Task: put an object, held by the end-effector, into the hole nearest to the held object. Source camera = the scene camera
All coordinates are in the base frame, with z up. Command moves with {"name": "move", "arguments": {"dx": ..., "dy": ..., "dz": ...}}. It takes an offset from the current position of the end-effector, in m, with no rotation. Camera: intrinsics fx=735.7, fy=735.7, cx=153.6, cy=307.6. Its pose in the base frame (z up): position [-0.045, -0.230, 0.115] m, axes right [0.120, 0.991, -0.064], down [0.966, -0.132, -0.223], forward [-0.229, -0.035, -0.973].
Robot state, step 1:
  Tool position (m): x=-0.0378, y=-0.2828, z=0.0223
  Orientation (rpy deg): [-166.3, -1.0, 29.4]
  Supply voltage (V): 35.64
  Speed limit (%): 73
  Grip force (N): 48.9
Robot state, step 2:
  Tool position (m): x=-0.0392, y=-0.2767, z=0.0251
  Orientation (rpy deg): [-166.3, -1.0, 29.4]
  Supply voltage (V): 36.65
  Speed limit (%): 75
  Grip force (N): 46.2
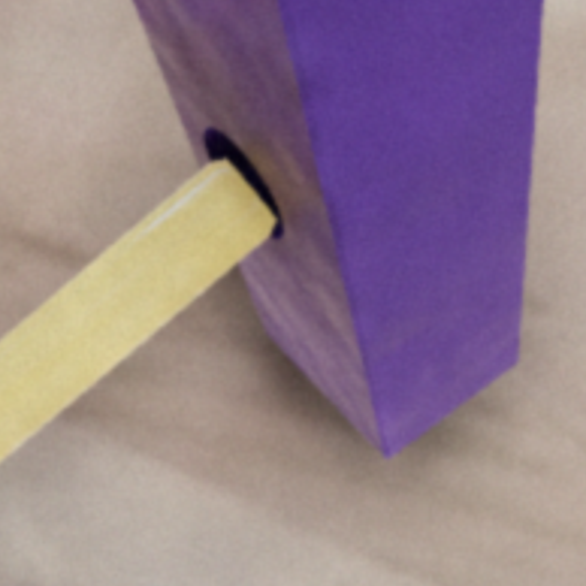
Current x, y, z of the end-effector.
x=-0.0392, y=-0.2767, z=0.0251
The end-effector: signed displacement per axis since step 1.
x=-0.0014, y=0.0061, z=0.0028
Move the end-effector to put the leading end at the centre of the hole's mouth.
{"name": "move", "arguments": {"dx": -0.0030, "dy": -0.0001, "dz": -0.0060}}
